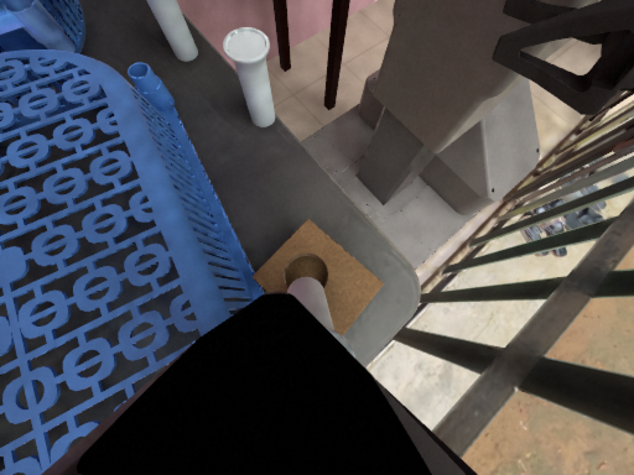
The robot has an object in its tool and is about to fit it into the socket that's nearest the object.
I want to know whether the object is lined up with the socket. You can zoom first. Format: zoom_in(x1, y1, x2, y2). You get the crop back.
zoom_in(200, 220, 370, 390)
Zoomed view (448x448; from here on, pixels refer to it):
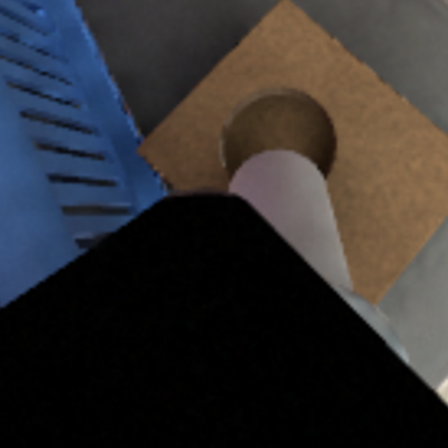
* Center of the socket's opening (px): (278, 143)
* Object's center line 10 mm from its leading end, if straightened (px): (277, 194)
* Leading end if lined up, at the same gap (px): (278, 140)
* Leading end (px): (277, 196)
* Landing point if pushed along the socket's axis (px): (278, 197)
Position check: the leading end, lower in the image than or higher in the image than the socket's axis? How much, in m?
Lower, 0.0125 m
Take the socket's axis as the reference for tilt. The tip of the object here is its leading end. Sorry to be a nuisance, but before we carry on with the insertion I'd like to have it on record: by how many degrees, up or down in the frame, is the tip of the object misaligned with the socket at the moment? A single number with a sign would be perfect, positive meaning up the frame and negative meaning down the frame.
+24°
